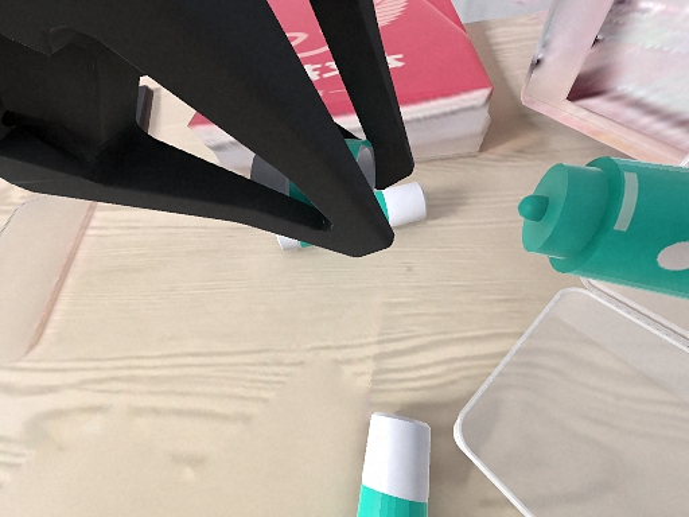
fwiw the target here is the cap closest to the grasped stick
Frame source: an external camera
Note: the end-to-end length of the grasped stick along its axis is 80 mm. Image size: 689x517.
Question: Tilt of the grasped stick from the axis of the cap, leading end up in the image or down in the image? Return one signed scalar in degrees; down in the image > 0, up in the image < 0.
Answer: -4
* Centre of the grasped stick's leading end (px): (518, 205)
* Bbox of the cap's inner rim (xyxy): [351, 149, 373, 227]
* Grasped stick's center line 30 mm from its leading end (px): (679, 232)
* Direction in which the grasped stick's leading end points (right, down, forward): [-0.95, -0.23, 0.23]

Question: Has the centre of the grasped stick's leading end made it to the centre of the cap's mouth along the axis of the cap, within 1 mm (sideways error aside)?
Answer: No
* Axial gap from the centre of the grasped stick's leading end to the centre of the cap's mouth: 37.4 mm
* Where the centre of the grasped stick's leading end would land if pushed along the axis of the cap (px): (361, 190)
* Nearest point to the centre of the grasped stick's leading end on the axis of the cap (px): (516, 203)
